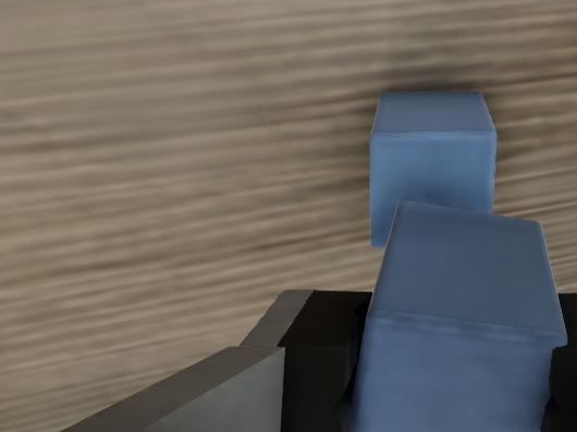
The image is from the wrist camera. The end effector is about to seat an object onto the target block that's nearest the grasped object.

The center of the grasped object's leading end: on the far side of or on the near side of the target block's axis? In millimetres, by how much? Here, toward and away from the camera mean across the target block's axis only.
Far side, 9 mm
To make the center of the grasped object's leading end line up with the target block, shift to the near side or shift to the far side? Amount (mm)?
Near side, 9 mm
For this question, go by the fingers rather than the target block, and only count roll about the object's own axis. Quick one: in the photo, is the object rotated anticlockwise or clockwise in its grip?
It's rotated clockwise in its grip.
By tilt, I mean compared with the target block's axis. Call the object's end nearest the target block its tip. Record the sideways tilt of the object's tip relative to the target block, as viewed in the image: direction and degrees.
Right, 7°
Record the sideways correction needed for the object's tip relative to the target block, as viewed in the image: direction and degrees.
Left, 7°
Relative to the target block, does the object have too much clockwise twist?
Yes.
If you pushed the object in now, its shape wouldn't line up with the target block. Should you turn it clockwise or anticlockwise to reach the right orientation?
Turn it anticlockwise.
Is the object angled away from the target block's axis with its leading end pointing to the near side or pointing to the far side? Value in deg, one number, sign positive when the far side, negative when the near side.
0
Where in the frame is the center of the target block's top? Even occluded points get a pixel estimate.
[433, 193]
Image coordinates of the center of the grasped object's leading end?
[458, 264]
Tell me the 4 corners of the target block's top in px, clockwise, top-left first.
[367, 136], [498, 132], [491, 243], [370, 252]
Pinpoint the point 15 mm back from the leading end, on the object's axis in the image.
[454, 329]
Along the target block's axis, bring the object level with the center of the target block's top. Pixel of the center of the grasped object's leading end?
[454, 223]
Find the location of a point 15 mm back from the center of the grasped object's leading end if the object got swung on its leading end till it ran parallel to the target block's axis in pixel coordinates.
[465, 327]
